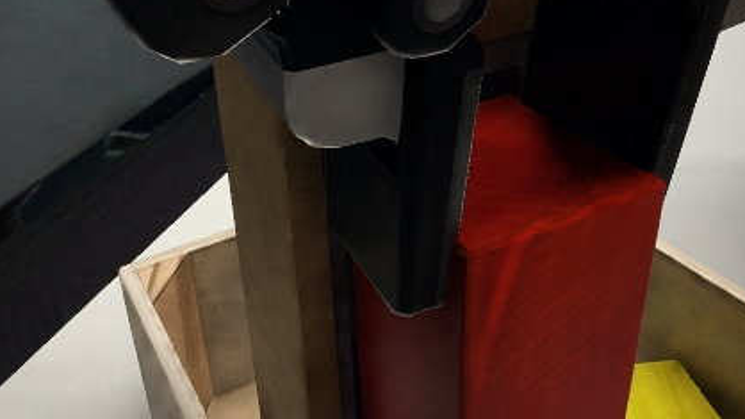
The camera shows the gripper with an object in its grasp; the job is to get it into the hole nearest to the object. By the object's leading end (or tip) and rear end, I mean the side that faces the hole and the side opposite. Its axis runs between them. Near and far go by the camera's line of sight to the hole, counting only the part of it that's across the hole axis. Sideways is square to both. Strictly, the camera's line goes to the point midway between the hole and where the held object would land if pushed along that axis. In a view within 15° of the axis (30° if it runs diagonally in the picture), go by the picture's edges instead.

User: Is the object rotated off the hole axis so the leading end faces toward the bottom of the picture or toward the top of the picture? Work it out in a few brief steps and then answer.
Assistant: Leading end at [429, 269]
20 mm back along its center line: [510, 352]
If it were straight, that would be at [513, 349]
The difference has a component of 4.2 px toward the bottom of the picture
At about 7.18 px/mm, that's 4.2 / 7.18 = 0.6 mm
Its rear end leans asin(0.6 / 20) = 2° that way, so its leading end points toward the top of the picture
=> Up

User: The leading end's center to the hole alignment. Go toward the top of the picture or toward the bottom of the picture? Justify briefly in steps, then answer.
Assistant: Leading end at [429, 269], hole at [432, 256]
Gap along the axis ≈ 0.7 mm
Pushed straight in, it lands at [426, 266]
Its miss has a component of 11.4 px toward the bottom of the picture
Scale that way ≈ 6.15 px/mm
Offset = 11.4 / 6.15 = 1.9 mm
=> Up

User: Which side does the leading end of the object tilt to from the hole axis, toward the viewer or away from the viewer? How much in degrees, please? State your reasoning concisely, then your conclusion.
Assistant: Leading end at [429, 269]
20 mm back along its center line: [510, 352]
If it were straight, that would be at [513, 349]
The difference has a component of 0.1 px toward the viewer
At about 4.26 px/mm, that's 0.1 / 4.26 = 0.0 mm
Its rear end leans asin(0.0 / 20) = 0° that way
=> 0 deg

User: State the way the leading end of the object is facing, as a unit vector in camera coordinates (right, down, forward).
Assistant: [-0.36, -0.38, 0.85]

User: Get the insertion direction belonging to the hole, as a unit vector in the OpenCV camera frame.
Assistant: [-0.38, -0.36, 0.85]
